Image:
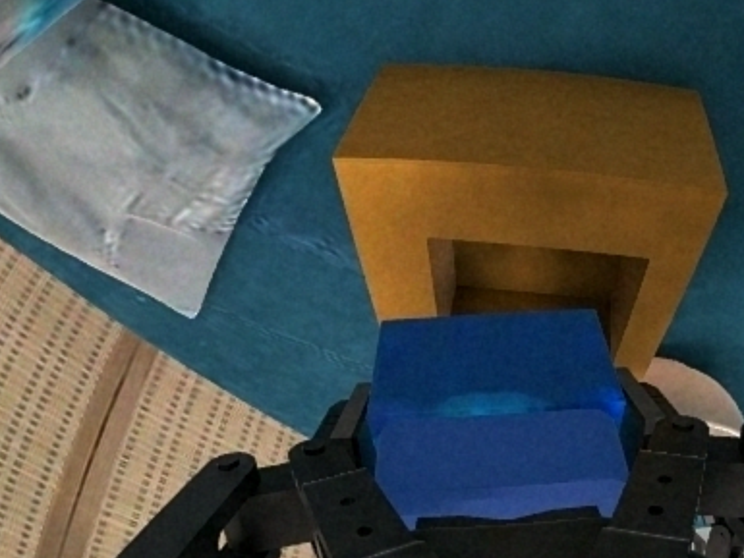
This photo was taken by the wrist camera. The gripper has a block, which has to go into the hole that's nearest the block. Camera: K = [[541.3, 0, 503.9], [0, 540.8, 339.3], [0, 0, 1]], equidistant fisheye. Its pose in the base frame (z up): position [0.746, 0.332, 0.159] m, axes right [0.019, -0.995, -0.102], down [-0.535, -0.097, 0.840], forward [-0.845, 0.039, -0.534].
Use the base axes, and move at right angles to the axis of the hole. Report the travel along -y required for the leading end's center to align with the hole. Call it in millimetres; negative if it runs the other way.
10.5

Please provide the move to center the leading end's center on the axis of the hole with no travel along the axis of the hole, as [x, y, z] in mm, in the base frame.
[5.9, -10.5, 0.0]

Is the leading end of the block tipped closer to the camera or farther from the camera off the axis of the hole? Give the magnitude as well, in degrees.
farther, 19°

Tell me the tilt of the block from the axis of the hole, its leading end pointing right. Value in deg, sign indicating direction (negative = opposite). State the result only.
-9

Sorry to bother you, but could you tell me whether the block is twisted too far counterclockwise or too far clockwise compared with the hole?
Counterclockwise

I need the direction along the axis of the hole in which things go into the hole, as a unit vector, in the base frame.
[0.00, 0.00, -1.00]

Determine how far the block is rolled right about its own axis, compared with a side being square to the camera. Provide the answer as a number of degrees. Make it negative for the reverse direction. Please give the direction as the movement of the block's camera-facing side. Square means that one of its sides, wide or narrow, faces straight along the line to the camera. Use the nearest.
1

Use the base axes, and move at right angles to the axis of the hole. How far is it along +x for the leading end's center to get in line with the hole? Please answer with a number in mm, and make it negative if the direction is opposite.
5.9

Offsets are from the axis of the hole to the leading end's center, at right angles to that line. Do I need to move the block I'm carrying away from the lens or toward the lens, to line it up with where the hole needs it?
I need to move it toward the lens.

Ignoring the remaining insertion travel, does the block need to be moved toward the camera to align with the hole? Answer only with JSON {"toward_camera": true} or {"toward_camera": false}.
{"toward_camera": true}

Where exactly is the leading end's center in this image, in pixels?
(491, 392)

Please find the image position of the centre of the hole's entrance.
(532, 312)

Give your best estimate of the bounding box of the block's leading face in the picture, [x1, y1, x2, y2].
[380, 308, 596, 457]

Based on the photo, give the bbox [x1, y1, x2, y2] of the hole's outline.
[426, 237, 651, 370]

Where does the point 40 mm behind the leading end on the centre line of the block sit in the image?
(499, 495)

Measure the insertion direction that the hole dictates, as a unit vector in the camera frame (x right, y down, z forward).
[0.10, -0.84, 0.53]

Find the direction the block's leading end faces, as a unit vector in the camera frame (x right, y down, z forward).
[-0.07, -0.64, 0.77]

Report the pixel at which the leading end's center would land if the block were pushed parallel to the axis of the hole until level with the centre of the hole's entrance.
(501, 319)
